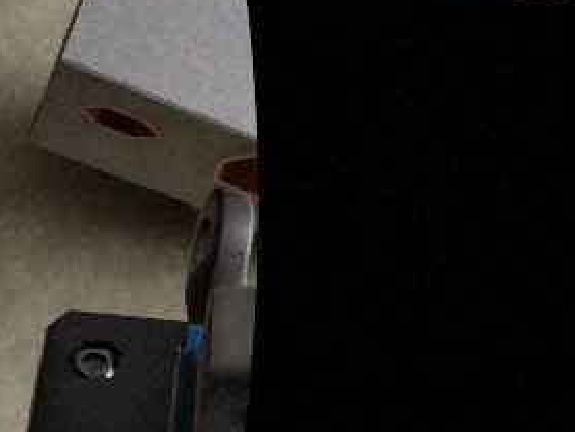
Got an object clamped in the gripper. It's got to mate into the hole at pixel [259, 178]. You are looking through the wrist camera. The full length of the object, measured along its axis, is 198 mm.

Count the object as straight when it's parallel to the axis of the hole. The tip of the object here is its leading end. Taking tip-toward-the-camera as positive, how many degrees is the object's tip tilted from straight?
-7 degrees

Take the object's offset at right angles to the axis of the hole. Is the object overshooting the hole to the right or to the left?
left

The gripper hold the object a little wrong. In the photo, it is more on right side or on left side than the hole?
Left side

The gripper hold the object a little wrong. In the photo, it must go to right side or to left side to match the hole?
Right side

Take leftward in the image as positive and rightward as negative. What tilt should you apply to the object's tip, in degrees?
-12°

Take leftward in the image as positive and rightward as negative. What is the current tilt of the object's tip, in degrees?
12°

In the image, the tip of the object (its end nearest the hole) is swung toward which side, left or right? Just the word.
left

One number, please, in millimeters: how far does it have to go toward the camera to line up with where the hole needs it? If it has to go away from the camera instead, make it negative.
-9.5 mm

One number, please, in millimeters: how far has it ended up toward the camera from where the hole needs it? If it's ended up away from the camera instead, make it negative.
+9.5 mm
